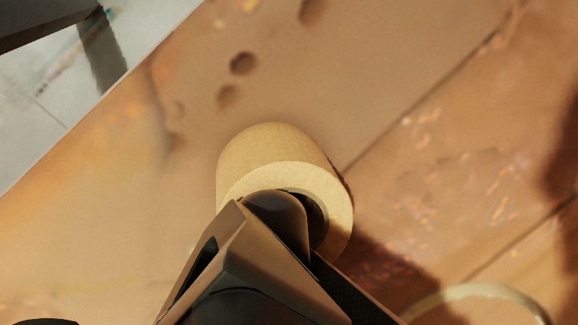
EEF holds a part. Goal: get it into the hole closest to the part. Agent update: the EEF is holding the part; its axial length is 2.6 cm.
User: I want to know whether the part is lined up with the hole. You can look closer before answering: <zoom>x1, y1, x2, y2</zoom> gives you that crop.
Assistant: <zoom>190, 105, 410, 325</zoom>
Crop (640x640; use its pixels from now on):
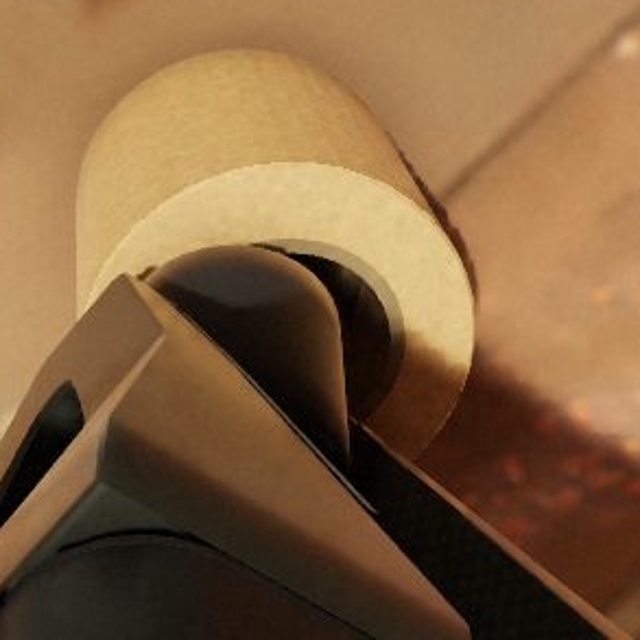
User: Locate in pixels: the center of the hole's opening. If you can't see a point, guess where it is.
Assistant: [281, 351]
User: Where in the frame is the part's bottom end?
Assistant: [229, 332]
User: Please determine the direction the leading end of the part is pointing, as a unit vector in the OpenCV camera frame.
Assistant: [-0.05, -0.47, 0.88]
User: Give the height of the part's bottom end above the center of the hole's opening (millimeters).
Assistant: 2.7
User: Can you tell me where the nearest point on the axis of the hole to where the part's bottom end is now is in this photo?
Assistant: [285, 364]
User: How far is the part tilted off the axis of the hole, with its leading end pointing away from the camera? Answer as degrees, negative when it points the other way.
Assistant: -4.9
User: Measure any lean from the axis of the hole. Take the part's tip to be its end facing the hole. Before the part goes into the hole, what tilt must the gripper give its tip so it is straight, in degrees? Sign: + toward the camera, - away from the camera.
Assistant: -4.9°
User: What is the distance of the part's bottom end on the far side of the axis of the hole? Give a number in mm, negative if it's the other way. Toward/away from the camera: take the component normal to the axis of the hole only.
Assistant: -5.4
